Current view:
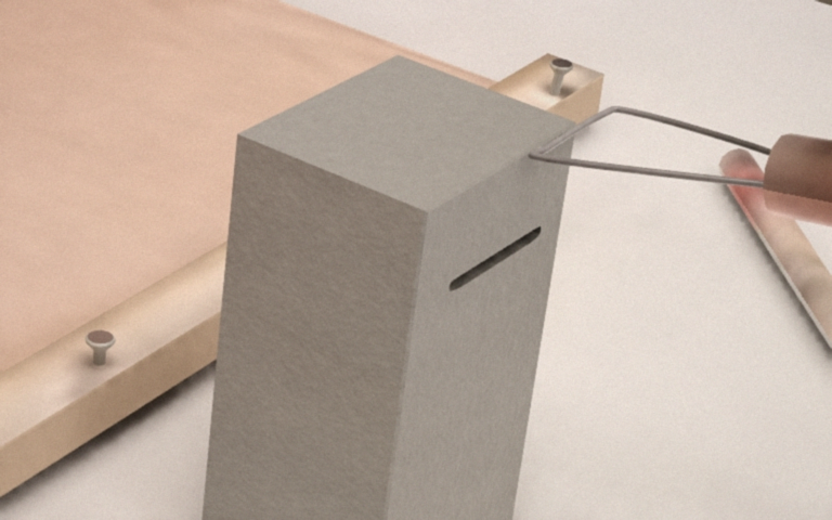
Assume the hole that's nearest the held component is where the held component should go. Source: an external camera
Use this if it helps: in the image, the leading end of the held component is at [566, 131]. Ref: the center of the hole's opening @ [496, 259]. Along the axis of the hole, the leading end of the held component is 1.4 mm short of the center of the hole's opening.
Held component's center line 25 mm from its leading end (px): [668, 150]
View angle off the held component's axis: 61°
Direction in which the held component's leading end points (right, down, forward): [-0.83, -0.18, 0.53]
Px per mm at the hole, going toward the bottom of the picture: 4.7
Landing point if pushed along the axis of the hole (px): [561, 129]
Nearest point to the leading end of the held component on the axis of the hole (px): [501, 261]

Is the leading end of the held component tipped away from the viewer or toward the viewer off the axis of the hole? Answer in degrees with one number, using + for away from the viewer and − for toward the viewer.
6

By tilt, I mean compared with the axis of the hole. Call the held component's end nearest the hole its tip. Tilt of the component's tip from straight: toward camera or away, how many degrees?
Away, 6°

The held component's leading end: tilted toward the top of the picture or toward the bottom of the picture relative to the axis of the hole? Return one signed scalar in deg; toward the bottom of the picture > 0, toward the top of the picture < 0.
9

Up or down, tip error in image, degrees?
Down 9°

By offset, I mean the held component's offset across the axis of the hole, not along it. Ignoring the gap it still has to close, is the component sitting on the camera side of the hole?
No

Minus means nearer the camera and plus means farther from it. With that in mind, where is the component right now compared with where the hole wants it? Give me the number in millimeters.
+6.5 mm
